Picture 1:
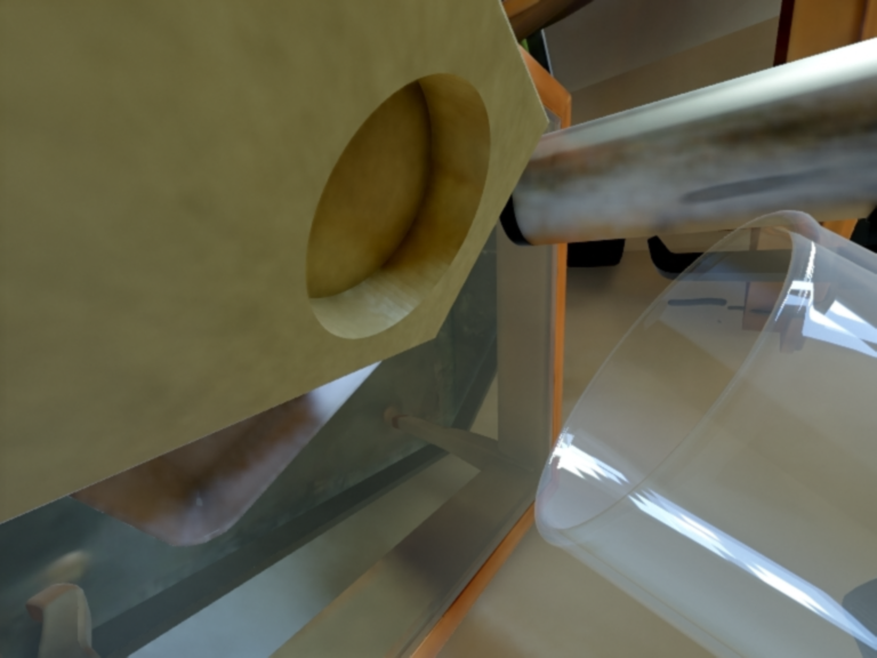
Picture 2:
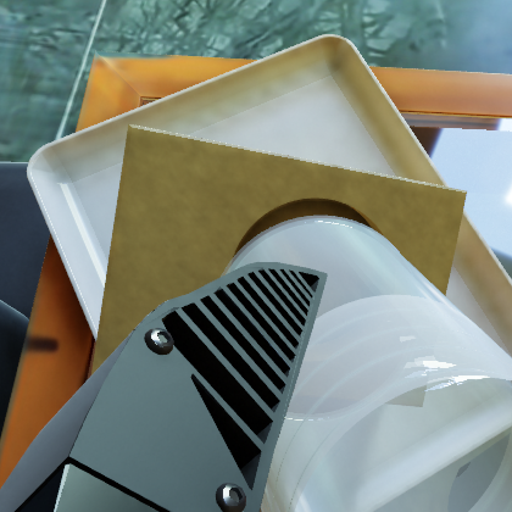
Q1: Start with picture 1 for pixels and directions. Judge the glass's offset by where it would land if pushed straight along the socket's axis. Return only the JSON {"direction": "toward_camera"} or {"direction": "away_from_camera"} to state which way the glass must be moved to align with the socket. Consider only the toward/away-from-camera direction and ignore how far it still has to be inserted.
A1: {"direction": "away_from_camera"}
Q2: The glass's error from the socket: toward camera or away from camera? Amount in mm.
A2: Toward camera, 7 mm.
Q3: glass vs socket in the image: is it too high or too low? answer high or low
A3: low
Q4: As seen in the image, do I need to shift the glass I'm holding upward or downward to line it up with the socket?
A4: upward
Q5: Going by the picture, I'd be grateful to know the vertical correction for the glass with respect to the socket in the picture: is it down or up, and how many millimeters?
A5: Up, 2 mm
